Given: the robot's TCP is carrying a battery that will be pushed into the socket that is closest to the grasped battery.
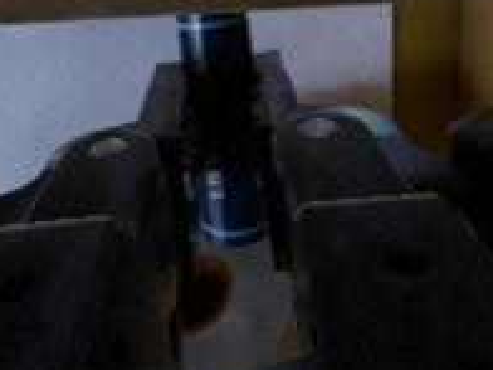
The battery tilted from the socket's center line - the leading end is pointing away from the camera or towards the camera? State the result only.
Towards
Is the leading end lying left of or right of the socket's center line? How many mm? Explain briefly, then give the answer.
Leading end at [237, 231], socket at [189, 292]
Gap along the axis ≈ 9.2 mm
Pushed straight in, it lands at [251, 267]
Its miss has a component of 67.6 px right
Scale that way ≈ 4.86 px/mm
Offset = 67.6 / 4.86 = 13.9 mm
Answer: Right, 13.9 mm
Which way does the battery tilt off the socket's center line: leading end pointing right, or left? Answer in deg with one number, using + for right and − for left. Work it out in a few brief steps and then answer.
Leading end at [237, 231]
30 mm back along its center line: [218, 90]
If it were straight, that would be at [186, 105]
The difference has a component of 36.9 px right
At about 5.03 px/mm, that's 36.9 / 5.03 = 7.3 mm
Its rear end leans asin(7.3 / 30) = 14° that way, so its leading end points left
Answer: -14
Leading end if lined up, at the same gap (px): [173, 256]
